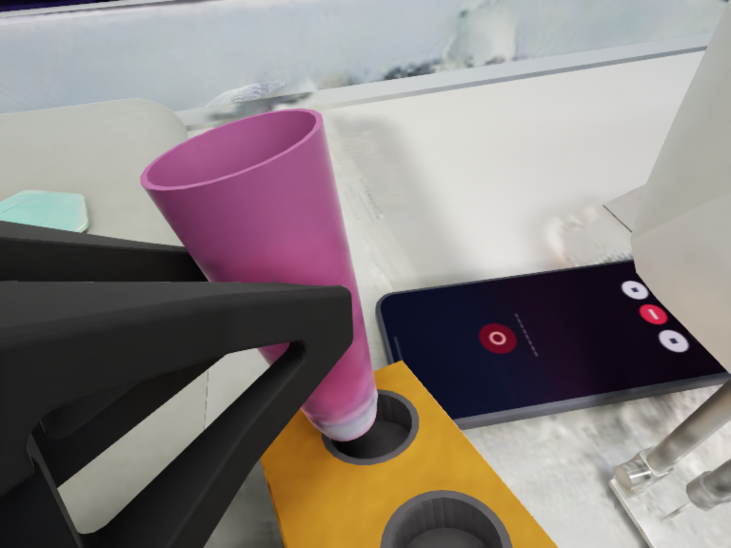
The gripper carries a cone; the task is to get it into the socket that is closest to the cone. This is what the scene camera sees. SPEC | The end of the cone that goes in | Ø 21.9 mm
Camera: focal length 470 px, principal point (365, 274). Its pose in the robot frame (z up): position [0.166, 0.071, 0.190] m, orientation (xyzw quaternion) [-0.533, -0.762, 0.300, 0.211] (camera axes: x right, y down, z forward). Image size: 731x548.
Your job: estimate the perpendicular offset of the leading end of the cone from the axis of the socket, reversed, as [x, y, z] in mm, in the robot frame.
[-2.5, 5.1, 0.7]
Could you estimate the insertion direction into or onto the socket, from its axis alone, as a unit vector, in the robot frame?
[0.25, 0.25, -0.94]
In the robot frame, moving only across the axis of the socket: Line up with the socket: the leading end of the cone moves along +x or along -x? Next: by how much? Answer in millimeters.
3 mm -x
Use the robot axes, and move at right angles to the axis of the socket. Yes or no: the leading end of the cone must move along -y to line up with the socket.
No
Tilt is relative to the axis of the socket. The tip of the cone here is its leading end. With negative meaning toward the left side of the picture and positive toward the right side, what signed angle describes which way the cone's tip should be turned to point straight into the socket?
-7°
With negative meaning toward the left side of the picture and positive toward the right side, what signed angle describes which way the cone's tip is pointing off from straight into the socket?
+7°
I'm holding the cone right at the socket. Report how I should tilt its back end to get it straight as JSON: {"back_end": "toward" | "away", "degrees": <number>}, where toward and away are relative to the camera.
{"back_end": "away", "degrees": 6}
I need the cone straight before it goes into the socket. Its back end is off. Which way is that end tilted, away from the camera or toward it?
Toward the camera.
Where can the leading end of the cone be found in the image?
(348, 416)
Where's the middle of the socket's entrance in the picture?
(369, 423)
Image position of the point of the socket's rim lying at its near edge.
(377, 457)
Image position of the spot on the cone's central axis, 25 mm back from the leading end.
(323, 357)
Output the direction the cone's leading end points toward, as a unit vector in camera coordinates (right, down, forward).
[0.24, 0.79, 0.56]
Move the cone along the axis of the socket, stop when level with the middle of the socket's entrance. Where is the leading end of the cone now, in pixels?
(350, 426)
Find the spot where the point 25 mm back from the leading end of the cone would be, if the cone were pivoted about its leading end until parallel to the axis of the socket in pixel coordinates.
(333, 348)
